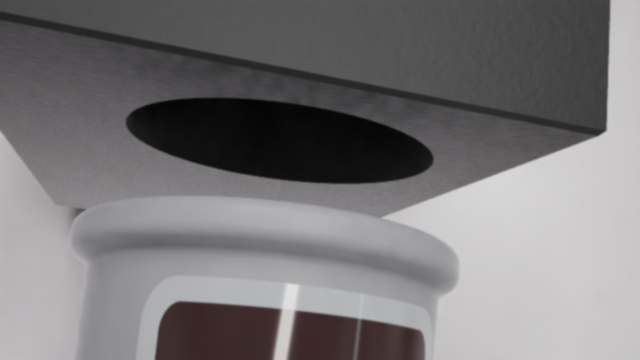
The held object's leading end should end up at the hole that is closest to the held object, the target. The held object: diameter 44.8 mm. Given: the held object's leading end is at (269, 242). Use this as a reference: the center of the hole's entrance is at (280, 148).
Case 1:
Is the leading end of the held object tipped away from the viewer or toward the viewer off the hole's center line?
Away
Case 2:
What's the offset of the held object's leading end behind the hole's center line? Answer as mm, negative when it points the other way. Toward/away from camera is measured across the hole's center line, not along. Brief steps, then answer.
Leading end at (269, 242), hole at (280, 148)
Gap along the axis ≈ 16.2 mm
Pushed straight in, it lands at (285, 112)
Its miss has a component of 36.5 px toward the viewer
Scale that way ≈ 1.94 px/mm
Offset = 36.5 / 1.94 = 18.8 mm
=> -18.8
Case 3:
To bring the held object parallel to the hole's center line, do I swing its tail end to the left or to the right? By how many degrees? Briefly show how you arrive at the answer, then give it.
Leading end at (269, 242)
10 mm back along its center line: (259, 327)
If it were straight, that would be at (258, 327)
The difference has a component of 1.4 px to the right
At about 8.68 px/mm, that's 1.4 / 8.68 = 0.2 mm
Its tail end leans asin(0.2 / 10) = 1° that way, so its leading end points to the left
=> Left, 1°
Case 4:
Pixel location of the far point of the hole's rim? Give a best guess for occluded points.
(276, 179)
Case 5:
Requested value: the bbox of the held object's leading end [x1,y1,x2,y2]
[74, 191, 460, 274]
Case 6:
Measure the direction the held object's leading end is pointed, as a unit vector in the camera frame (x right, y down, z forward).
[0.09, -0.96, 0.27]
